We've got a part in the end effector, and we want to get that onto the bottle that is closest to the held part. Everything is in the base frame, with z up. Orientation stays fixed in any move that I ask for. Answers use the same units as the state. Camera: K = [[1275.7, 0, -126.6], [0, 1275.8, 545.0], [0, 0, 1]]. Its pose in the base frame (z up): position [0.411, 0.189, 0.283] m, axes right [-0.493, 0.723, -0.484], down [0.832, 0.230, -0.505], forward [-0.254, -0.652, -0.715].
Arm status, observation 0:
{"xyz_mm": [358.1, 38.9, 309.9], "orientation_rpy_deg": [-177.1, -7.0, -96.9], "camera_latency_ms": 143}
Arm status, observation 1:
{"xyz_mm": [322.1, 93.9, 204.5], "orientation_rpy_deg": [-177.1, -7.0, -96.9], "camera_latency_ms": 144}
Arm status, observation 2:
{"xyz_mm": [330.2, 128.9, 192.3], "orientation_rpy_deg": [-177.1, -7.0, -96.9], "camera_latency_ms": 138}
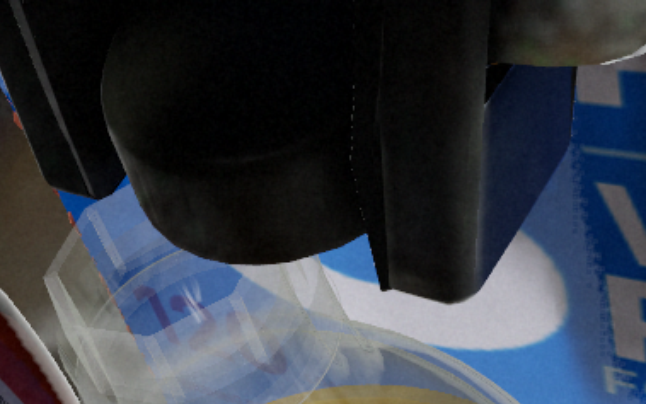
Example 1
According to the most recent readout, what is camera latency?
138 ms
